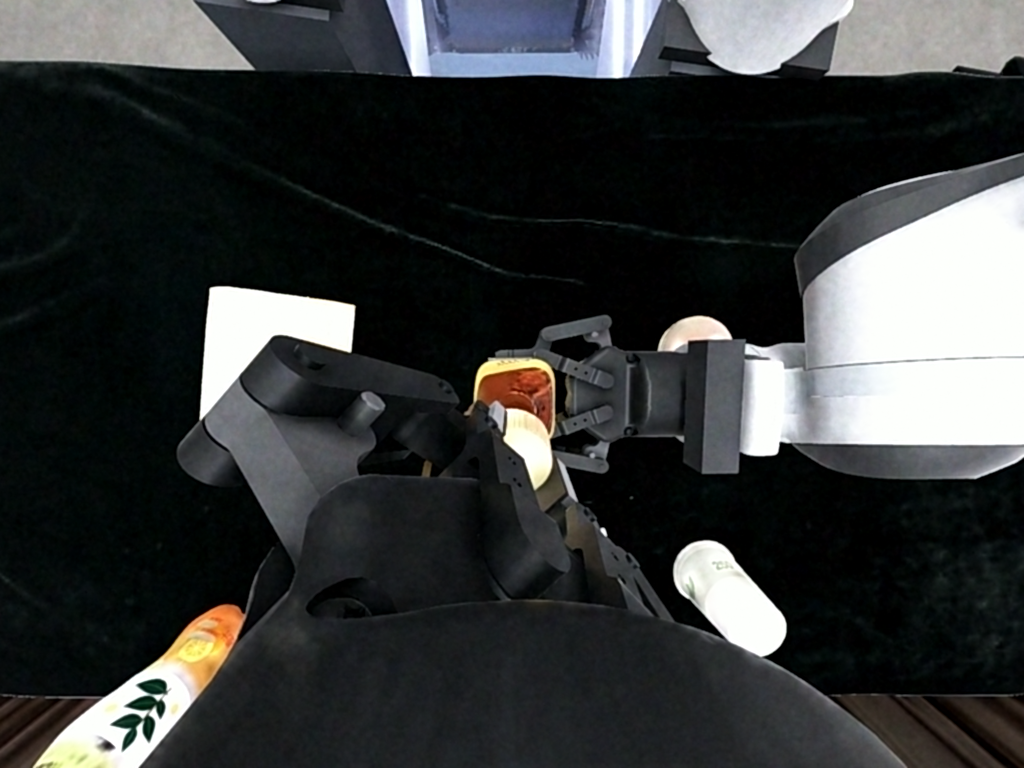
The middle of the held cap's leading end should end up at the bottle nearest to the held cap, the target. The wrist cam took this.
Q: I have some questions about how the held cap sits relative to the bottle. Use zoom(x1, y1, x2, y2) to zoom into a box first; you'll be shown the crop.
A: zoom(460, 380, 570, 490)
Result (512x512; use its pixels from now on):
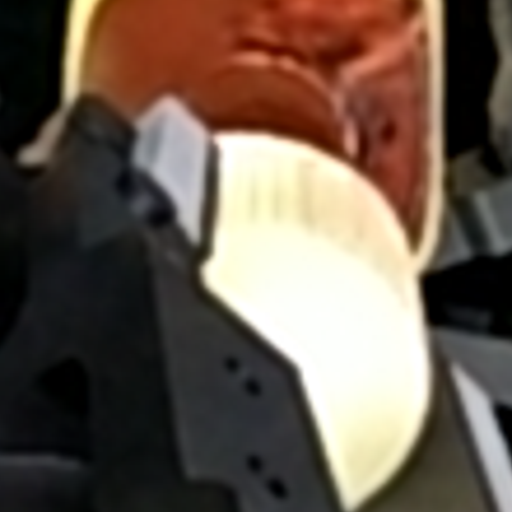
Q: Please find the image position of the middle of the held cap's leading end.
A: (259, 277)
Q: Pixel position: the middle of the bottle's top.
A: (259, 187)
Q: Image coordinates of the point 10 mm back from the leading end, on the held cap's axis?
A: (258, 315)
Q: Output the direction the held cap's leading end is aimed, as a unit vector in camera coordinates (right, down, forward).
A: [0.02, -0.21, 0.98]
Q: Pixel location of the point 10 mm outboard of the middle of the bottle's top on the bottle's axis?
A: (260, 204)
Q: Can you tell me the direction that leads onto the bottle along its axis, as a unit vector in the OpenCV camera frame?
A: [0.00, -0.09, 1.00]
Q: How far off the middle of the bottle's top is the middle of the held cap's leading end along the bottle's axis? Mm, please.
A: Can't tell exactly when looking along the axis: probably 13 to 34 mm. A look from the side would help.
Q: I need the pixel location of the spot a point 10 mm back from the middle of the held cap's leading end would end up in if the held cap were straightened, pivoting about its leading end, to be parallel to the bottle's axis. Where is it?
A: (260, 303)
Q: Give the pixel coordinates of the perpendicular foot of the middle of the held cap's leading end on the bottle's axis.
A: (262, 238)
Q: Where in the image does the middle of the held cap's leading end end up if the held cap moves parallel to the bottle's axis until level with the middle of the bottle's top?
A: (255, 221)
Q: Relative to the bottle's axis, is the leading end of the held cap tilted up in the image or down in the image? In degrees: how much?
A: 7° up
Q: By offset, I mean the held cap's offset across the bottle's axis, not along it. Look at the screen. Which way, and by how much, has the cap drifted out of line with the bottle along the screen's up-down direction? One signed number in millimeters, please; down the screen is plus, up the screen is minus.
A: +4.0 mm
